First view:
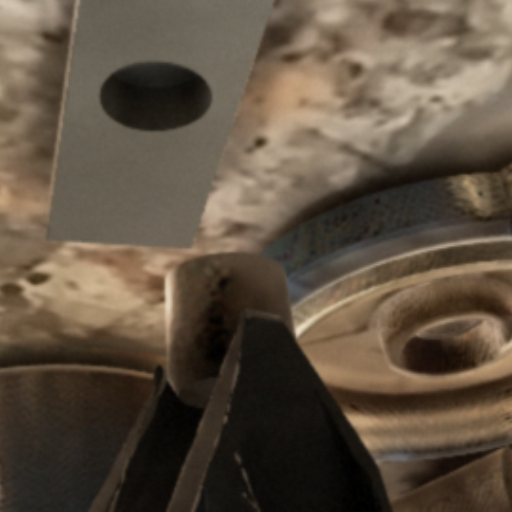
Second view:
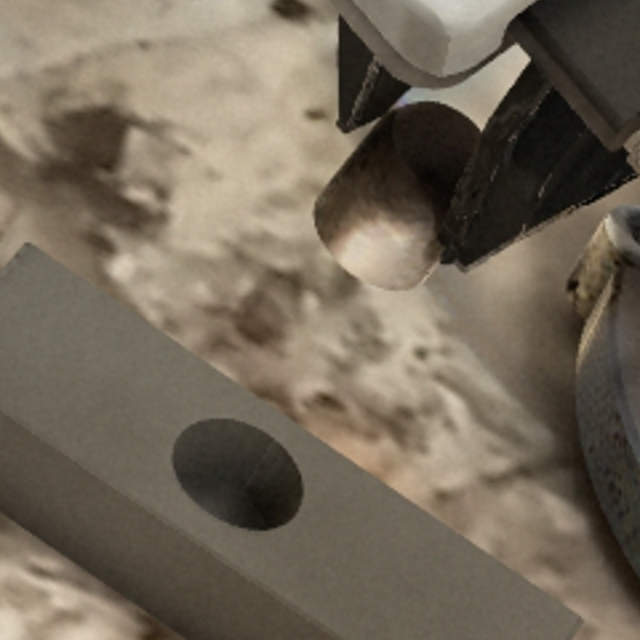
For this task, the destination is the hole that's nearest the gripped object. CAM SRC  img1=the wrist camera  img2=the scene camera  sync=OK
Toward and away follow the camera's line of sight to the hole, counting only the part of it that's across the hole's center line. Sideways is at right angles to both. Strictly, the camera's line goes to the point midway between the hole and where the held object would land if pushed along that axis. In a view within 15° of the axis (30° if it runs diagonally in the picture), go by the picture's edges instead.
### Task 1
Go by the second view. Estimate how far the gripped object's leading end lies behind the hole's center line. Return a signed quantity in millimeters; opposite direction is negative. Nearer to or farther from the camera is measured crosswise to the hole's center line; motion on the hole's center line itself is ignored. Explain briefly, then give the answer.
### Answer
The second view: leading end at [373, 235], hole at [238, 473]
The first view: leading end at [225, 278], hole at [156, 97]
Let g be the gap along the axis, d the offset away from the second view's camera, and s the offset to the right in the second view
s ≈ -1.4 mm
In the second view it looks 32.7 mm out along the axis: 0.76 g + 0.65 d = 32.7
In the first view it looks 9.5 mm across the axis (right is positive): 0.99 d - 0.1 s = 9.5
Solving: g = 34.9 mm, d = 9.5 mm
Answer: +9.5
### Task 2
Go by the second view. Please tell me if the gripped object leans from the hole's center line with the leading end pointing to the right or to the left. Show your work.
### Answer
Leading end at [373, 235]
10 mm back along its center line: [415, 183]
If it were straight, that would be at [408, 179]
The difference has a component of 8.9 px to the right
At about 8.42 px/mm, that's 8.9 / 8.42 = 1.1 mm
Its back end leans asin(1.1 / 10) = 6° that way, so its leading end points to the left
Answer: left
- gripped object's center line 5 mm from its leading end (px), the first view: [228, 312]
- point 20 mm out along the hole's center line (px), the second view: [305, 365]
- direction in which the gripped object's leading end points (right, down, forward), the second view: [-0.50, 0.60, 0.62]
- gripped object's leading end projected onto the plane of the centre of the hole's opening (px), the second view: [255, 425]
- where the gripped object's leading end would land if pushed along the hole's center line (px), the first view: [213, 95]
